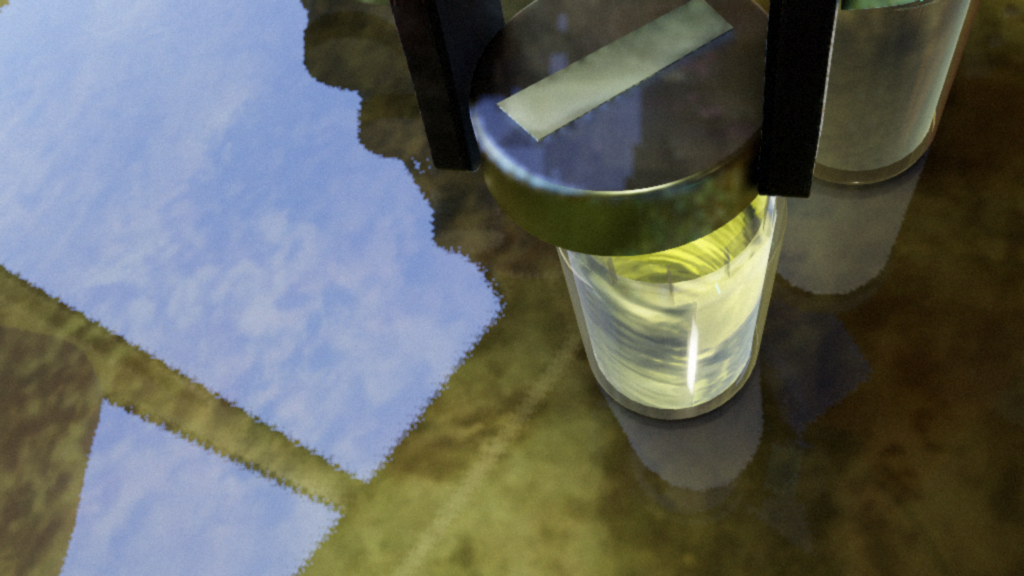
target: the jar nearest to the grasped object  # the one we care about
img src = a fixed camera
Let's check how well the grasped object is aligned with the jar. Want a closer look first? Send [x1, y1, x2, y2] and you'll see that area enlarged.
[390, 0, 960, 570]
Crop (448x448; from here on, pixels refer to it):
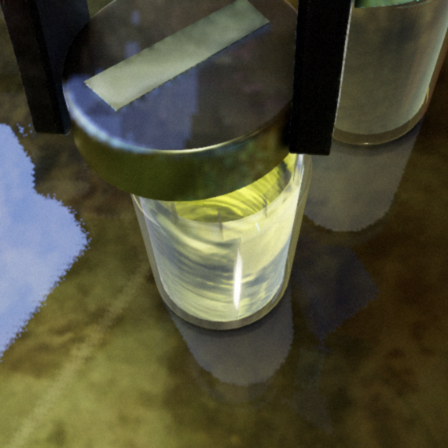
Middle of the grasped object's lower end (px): [186, 105]
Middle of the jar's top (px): [213, 132]
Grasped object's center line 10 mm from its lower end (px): [181, 68]
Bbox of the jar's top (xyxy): [124, 61, 307, 213]
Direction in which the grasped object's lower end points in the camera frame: [0.20, 0.53, 0.83]
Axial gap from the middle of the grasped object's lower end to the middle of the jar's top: 16.6 mm
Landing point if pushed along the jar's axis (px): [194, 150]
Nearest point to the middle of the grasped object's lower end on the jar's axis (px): [207, 85]

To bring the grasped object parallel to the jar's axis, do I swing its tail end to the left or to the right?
Left

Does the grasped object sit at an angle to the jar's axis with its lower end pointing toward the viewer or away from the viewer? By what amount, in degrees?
Toward, 6 deg

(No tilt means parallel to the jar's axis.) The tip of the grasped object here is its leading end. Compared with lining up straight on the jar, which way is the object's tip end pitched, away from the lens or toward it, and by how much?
Toward the lens, 6°

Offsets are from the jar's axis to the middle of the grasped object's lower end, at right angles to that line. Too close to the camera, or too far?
Too close.

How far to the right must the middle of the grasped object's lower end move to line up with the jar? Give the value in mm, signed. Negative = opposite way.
4.7

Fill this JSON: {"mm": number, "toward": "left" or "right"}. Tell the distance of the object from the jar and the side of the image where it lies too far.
{"mm": 4.7, "toward": "left"}
